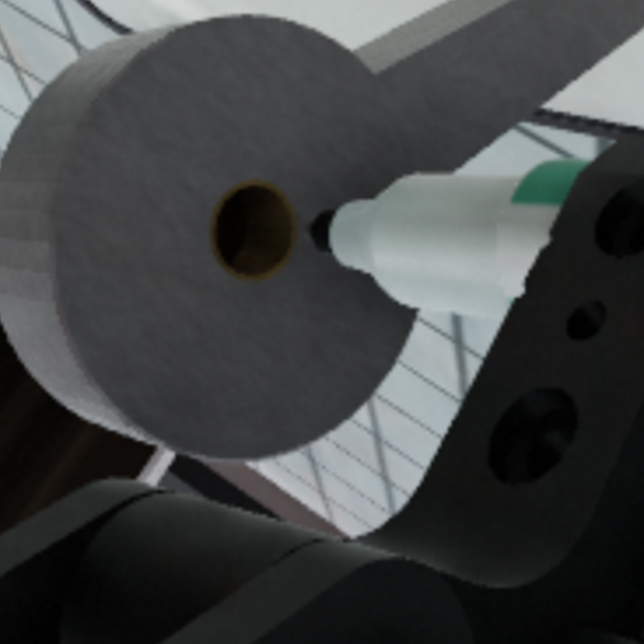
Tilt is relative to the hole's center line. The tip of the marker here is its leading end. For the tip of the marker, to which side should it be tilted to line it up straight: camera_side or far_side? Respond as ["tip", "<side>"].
["tip", "far_side"]
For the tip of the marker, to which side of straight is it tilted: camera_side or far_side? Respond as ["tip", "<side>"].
["tip", "camera_side"]
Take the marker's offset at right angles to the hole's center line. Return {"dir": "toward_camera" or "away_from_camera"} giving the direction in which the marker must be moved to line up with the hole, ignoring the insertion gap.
{"dir": "toward_camera"}
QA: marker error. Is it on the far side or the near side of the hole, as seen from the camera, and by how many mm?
Far side, 5.5 mm
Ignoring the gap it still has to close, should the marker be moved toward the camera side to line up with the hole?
Yes
